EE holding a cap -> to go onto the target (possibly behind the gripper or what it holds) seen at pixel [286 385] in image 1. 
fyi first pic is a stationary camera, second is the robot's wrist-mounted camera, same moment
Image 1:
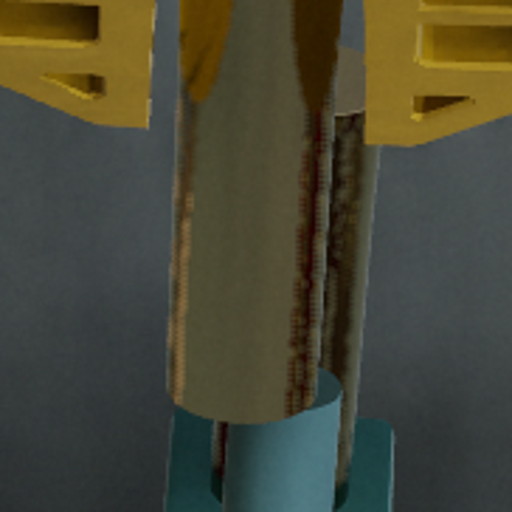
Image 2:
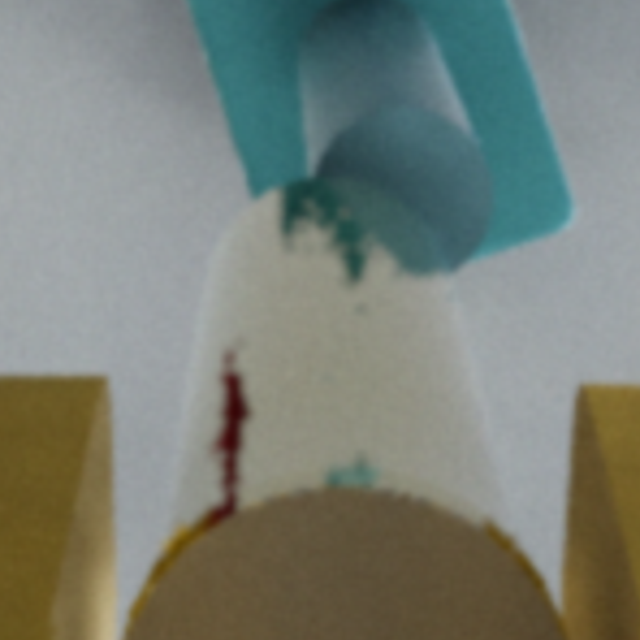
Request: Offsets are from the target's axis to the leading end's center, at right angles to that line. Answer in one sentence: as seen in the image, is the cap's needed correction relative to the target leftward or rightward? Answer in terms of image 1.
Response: Its needed correction is rightward.
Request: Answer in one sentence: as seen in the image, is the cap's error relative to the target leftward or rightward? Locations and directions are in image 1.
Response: Its error is leftward.
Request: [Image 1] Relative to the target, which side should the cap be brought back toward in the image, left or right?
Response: Right
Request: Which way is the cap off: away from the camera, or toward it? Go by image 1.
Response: toward
